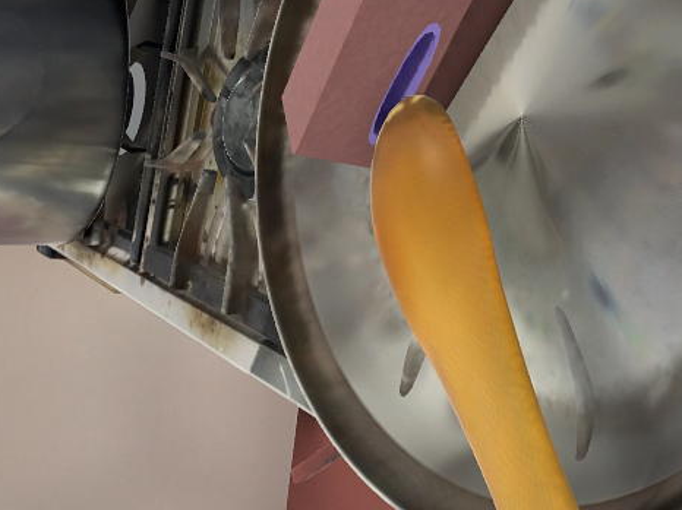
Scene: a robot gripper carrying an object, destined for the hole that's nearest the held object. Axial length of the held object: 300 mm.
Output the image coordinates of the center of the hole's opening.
(403, 86)
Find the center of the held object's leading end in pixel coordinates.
(387, 122)
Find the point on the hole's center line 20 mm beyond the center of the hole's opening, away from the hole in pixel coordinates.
(419, 123)
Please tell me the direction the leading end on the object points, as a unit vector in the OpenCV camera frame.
[-0.28, -0.56, 0.78]
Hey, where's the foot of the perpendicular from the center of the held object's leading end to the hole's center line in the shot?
(419, 121)
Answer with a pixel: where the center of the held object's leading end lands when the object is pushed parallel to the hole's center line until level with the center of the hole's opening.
(374, 86)
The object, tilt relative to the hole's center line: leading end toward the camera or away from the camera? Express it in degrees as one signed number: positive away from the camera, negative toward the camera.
-1
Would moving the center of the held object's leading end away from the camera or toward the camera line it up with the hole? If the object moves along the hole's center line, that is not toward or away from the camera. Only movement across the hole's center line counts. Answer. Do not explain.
away
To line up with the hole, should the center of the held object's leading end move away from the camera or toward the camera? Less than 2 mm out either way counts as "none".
away
